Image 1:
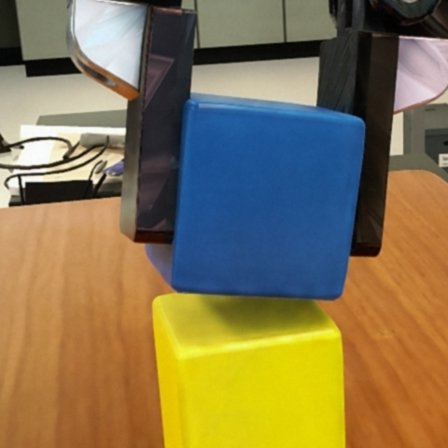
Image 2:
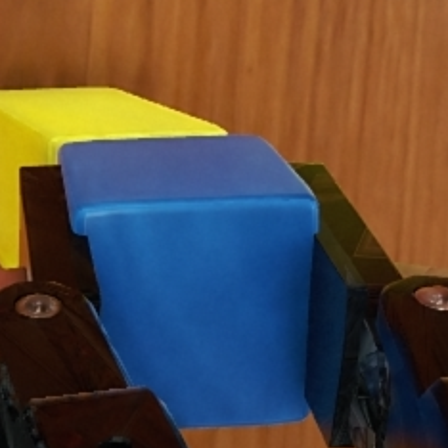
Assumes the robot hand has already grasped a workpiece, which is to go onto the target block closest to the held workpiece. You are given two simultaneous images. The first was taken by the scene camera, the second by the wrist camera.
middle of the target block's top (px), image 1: [241, 310]
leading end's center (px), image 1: [239, 278]
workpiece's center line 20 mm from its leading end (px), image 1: [251, 165]
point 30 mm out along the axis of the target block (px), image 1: [231, 145]
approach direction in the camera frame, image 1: [0.05, 0.94, 0.34]
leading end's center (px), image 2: [158, 234]
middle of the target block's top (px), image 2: [143, 228]
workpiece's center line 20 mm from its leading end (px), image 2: [181, 286]
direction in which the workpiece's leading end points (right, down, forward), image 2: [-0.05, -0.24, 0.97]
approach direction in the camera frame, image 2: [-0.24, -0.13, 0.96]
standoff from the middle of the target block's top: 6.2 mm
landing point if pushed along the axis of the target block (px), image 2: [144, 225]
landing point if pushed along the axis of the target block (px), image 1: [241, 311]
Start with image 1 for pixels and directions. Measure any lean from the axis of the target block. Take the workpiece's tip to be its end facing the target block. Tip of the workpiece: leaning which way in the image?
Left
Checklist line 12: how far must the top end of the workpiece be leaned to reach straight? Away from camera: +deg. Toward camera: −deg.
-8.2°
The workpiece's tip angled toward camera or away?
toward
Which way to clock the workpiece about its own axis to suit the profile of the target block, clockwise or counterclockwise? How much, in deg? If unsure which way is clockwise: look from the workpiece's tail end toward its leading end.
1.2° clockwise
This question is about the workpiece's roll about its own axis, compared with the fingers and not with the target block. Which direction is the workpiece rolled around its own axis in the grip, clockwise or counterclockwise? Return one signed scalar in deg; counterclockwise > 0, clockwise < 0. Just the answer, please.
1.8
